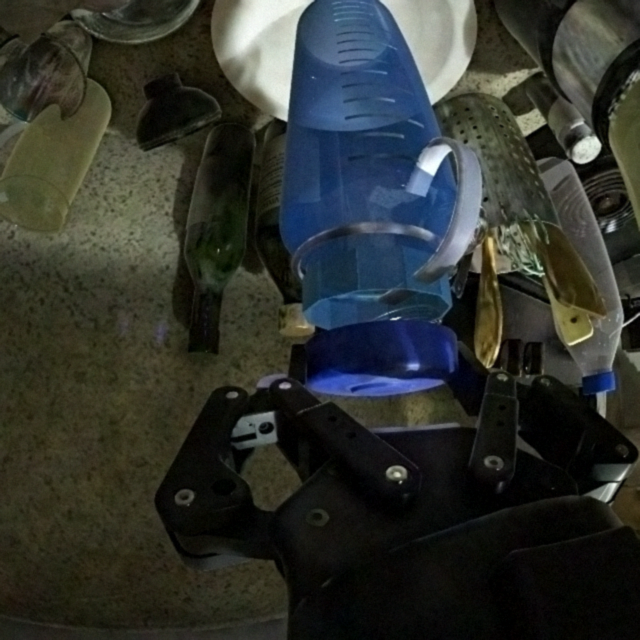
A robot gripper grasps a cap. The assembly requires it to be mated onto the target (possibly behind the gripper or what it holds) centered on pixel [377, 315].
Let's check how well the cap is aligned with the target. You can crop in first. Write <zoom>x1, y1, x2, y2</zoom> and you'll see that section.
<zoom>270, 250, 520, 500</zoom>
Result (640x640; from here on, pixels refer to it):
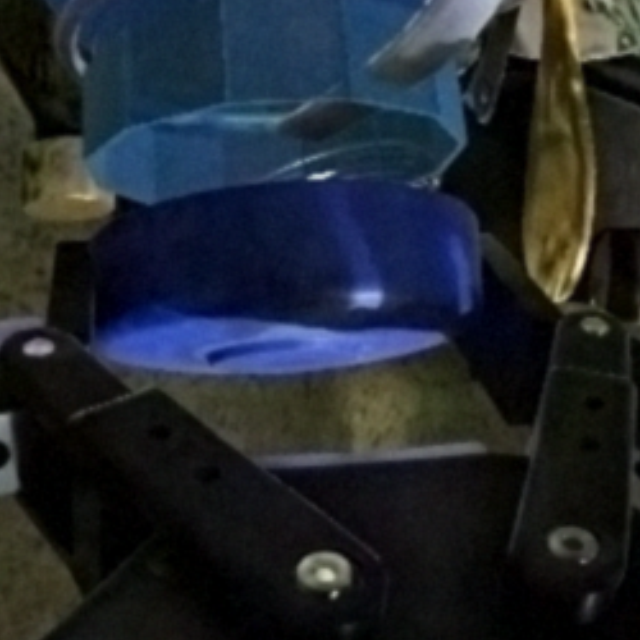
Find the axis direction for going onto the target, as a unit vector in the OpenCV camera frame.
[-0.02, -0.96, 0.27]
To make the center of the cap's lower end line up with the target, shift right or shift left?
Left
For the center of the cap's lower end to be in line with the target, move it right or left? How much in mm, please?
1.0 mm left
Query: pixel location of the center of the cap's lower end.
(284, 241)
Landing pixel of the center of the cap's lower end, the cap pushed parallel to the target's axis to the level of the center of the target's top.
(281, 188)
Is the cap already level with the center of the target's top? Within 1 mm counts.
No
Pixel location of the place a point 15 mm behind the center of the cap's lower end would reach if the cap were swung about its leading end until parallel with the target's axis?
(288, 320)
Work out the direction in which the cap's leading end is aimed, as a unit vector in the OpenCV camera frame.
[0.00, -0.94, 0.35]
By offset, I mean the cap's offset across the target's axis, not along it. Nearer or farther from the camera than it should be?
farther
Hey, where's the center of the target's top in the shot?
(274, 166)
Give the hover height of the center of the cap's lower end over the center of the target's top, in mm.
10.4
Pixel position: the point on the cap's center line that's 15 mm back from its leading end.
(288, 319)
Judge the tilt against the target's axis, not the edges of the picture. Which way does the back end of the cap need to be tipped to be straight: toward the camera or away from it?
The back end needs to be tipped away from the camera.
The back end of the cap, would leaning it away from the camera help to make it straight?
Yes
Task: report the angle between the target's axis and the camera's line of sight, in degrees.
74
